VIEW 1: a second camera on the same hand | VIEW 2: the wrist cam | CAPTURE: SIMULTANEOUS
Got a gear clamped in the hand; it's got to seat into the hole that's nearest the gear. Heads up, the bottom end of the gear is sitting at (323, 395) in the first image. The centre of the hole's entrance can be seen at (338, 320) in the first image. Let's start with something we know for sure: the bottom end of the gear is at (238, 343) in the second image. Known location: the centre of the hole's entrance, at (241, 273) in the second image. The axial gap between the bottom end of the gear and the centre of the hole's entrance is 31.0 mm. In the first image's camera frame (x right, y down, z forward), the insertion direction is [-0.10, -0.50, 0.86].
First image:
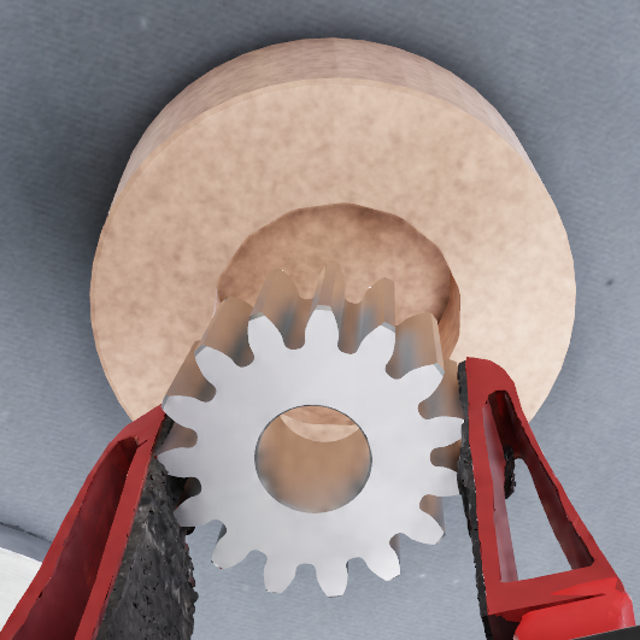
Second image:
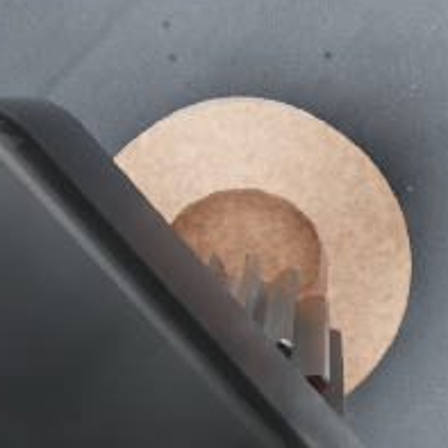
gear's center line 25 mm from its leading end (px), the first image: (313, 458)
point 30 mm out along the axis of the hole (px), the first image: (345, 407)
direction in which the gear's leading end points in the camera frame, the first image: [-0.03, -0.33, 0.94]
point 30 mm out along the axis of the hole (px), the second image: (243, 322)
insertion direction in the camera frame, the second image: [-0.02, -0.15, 0.99]
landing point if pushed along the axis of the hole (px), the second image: (237, 289)
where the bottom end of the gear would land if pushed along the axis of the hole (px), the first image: (319, 307)
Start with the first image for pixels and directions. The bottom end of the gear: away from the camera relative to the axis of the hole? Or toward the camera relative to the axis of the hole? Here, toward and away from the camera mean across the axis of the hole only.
toward
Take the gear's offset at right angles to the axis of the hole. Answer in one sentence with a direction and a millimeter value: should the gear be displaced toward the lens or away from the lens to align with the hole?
It should be displaced 3 mm away from the lens.
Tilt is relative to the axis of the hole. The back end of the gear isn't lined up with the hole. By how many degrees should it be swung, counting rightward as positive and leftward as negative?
+3.9°
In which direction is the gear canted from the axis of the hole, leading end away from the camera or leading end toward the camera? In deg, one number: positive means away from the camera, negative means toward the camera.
11.2
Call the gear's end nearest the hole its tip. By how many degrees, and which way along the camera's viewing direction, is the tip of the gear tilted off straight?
11.2° away from the camera
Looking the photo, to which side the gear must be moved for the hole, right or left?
Right
